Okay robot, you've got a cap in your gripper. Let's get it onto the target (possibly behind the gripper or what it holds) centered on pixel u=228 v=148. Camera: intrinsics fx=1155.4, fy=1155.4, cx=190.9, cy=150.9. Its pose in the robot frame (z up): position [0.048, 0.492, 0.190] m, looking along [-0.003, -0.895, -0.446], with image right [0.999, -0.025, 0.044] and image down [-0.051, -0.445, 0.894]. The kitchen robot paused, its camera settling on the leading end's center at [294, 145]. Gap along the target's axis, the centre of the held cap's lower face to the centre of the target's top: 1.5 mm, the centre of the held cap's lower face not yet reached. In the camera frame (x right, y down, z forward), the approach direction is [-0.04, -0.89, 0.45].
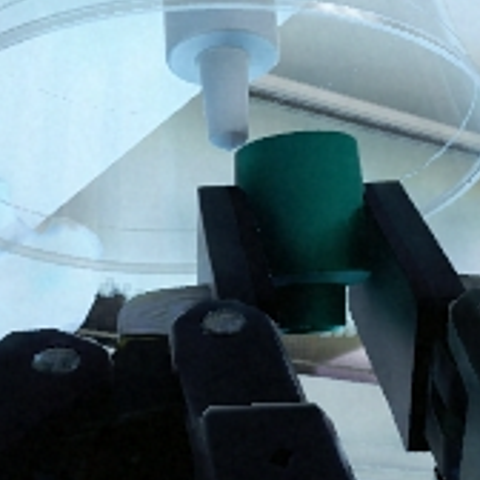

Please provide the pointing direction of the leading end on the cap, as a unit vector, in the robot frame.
[-0.01, 0.18, -0.98]

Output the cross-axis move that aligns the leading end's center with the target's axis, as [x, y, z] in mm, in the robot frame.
[-9.7, -2.6, 0.0]

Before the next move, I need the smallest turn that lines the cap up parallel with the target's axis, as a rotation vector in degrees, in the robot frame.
[-11, 0, 0]

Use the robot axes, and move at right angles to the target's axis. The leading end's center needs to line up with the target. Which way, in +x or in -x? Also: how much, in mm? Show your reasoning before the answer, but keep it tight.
Move right ≈ -9.8 mm, along [1.00, 0.06, 0.00]
Move away from the camera ≈ 2.0 mm, along [0.06, -1.00, 0.00]
x: -9.8 × 1.0 + 2.0 × 0.06 = -9.7 mm
=> -x, 9.7 mm

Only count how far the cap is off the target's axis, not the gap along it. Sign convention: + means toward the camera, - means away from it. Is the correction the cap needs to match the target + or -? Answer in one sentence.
The correction is -.

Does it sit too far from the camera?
No.

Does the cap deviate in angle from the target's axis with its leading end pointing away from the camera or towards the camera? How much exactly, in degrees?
towards, 11°

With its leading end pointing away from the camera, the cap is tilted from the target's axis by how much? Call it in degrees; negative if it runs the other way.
-11
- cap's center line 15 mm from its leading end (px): [303, 245]
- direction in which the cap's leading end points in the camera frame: [-0.05, -0.96, 0.27]
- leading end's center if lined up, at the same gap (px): [229, 156]
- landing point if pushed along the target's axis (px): [294, 136]
